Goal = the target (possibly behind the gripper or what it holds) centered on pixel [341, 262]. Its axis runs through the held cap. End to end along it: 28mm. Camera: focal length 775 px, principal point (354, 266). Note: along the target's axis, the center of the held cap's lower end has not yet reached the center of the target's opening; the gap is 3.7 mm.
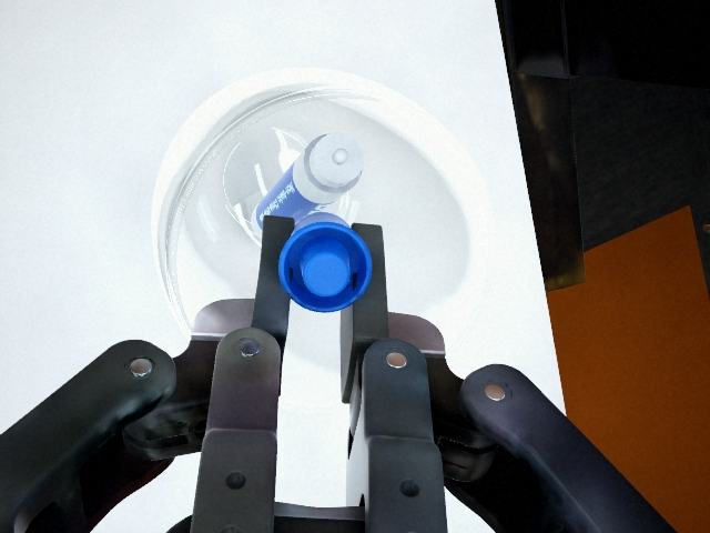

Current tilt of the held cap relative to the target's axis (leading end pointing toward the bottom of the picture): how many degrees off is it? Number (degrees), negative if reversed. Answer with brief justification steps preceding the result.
Leading end at (322, 245)
20 mm back along its center line: (325, 265)
If it were straight, that would be at (342, 268)
The difference has a component of 4.3 px toward the top of the picture
At about 4.62 px/mm, that's 4.3 / 4.62 = 0.9 mm
Its back end leans asin(0.9 / 20) = 3° that way, so its leading end points toward the bottom of the picture
So: +3
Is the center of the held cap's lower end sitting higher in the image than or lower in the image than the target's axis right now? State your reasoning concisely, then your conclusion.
Leading end at (322, 245), target at (341, 262)
Gap along the axis ≈ 3.7 mm
Pushed straight in, it lands at (318, 241)
Its miss has a component of 22.3 px toward the top of the picture
Scale that way ≈ 4.04 px/mm
Offset = 22.3 / 4.04 = 5.5 mm
So: Higher
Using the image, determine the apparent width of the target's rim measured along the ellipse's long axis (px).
321 px
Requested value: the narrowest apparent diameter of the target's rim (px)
300 px
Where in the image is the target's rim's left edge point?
(176, 273)
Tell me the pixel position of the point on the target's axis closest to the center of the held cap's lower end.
(344, 266)
